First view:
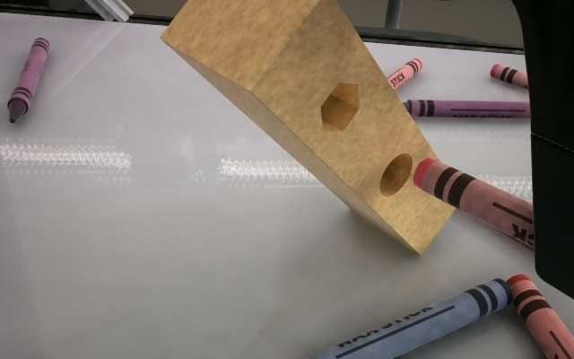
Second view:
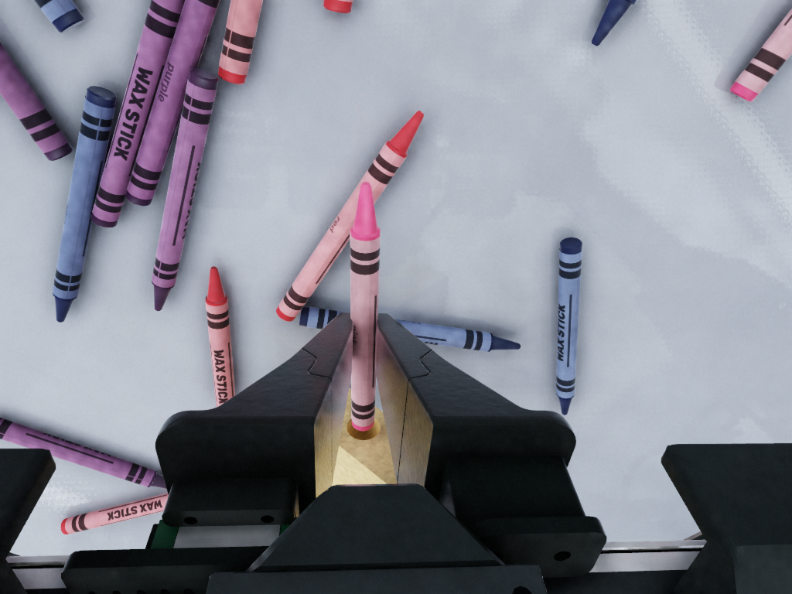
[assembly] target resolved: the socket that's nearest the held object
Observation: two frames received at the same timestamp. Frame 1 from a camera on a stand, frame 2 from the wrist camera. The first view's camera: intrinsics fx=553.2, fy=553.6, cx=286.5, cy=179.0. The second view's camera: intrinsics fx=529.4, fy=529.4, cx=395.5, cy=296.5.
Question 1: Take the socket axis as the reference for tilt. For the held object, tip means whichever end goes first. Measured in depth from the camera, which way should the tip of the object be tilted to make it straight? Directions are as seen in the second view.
Toward the camera

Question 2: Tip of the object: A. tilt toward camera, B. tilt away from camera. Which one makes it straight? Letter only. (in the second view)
A

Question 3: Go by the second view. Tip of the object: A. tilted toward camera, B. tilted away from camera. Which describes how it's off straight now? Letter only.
B

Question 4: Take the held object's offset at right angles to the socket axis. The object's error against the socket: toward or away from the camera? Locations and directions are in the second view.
Toward

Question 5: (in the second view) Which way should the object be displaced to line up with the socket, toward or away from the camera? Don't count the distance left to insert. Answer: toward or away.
away
